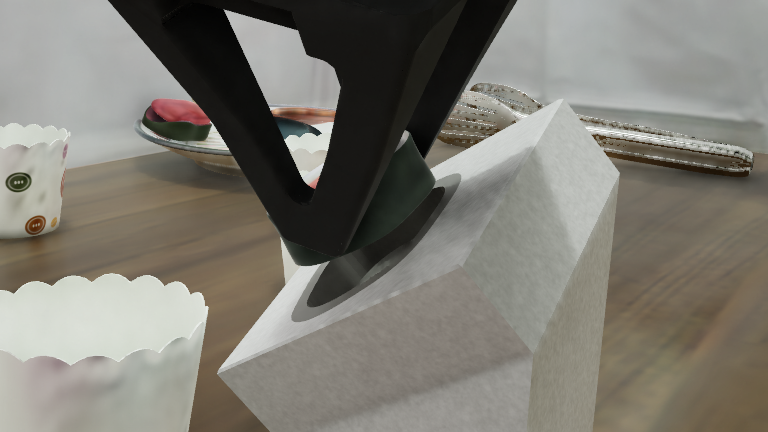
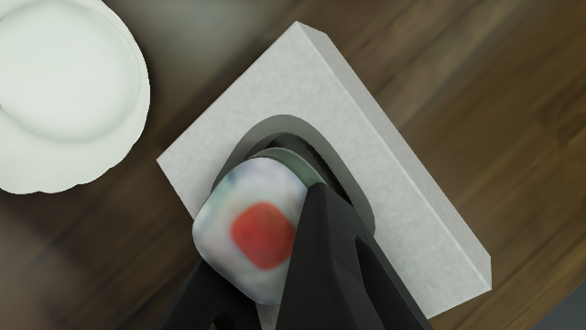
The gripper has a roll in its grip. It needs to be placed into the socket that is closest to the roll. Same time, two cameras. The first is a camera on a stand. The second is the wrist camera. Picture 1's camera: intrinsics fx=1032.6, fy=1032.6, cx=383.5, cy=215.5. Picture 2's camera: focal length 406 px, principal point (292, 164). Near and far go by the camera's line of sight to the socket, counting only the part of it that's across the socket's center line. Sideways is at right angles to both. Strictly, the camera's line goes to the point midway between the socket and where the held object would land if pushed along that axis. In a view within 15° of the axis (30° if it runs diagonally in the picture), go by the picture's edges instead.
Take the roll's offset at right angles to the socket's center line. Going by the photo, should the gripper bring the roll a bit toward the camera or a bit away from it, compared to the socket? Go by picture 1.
A bit away from the camera, 0.9 mm.

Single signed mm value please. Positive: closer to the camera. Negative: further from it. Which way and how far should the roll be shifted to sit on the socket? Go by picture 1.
-0.9

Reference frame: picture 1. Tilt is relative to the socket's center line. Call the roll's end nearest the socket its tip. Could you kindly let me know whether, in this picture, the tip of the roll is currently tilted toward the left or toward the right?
The tip is tilted toward the left.

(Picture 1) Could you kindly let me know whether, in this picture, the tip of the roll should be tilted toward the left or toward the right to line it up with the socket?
The tip should be tilted toward the right.

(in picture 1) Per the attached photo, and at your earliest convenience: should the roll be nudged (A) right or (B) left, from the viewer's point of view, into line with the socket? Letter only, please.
B

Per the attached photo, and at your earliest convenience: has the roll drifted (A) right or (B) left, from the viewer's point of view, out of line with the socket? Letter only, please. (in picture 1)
A

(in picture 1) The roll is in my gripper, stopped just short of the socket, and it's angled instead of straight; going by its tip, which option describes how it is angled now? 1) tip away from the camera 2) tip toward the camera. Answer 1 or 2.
1

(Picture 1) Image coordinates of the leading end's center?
(365, 222)

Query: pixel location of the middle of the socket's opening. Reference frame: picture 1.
(374, 245)

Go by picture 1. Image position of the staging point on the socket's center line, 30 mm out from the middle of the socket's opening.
(291, 146)

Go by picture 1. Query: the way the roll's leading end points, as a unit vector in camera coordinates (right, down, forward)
[0.47, 0.84, 0.27]

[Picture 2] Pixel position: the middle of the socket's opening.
(284, 207)

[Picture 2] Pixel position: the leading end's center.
(280, 217)

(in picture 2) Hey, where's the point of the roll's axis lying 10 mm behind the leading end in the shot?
(268, 230)

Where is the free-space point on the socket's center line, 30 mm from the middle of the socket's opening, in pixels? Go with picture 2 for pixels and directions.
(222, 240)

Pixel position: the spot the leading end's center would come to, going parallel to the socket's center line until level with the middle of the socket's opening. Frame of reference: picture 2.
(289, 212)

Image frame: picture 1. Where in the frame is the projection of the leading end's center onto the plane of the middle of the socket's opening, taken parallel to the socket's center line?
(380, 240)

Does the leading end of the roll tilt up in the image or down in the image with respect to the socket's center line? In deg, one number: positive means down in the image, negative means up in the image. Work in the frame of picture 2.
-8
